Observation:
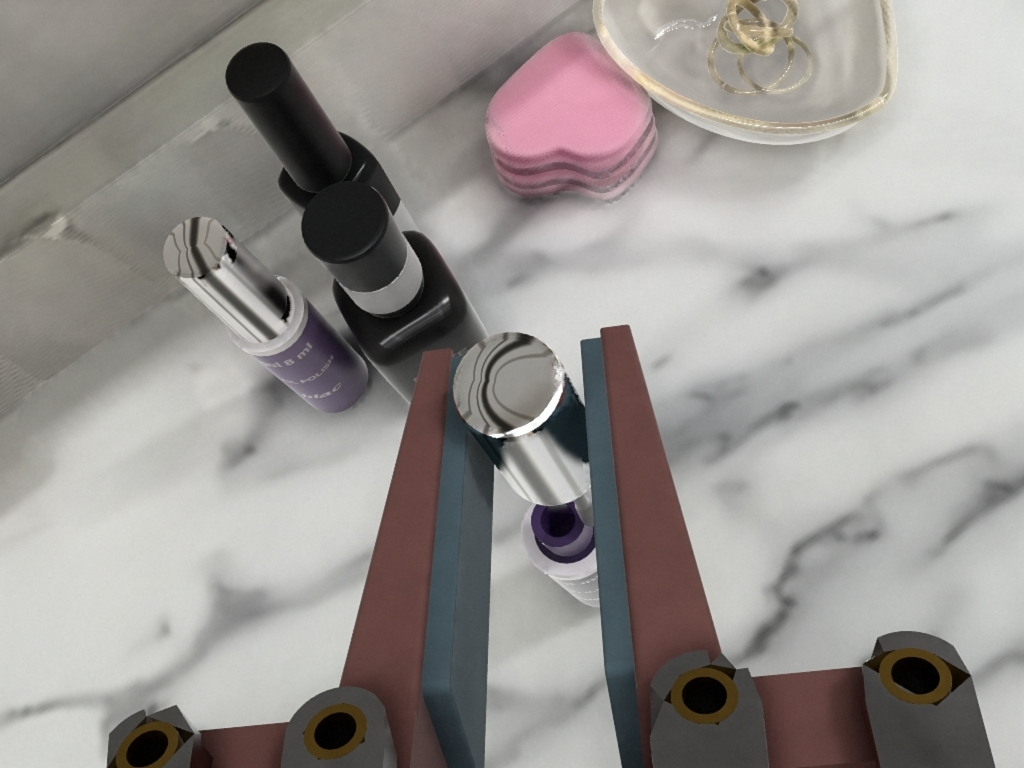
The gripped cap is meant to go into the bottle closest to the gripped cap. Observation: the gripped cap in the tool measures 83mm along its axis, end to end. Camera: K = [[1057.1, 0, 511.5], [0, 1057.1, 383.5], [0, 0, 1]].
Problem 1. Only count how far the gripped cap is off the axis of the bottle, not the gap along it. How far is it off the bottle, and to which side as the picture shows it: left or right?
6.8 mm to the right
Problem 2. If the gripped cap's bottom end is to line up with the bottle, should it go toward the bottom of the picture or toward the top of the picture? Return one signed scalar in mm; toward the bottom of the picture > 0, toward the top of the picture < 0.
0.2
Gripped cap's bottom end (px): (591, 517)
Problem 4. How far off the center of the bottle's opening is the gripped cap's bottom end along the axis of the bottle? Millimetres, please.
Can't tell exactly from nearly end-on: about 0 to 18 mm. A look from the side would help.
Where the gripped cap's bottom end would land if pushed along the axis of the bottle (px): (591, 517)
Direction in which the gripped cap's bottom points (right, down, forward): [0.20, 0.32, 0.93]
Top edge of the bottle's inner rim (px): (557, 502)
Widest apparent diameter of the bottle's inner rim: 35 px
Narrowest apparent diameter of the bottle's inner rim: 34 px
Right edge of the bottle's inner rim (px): (575, 519)
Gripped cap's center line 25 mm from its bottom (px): (572, 488)
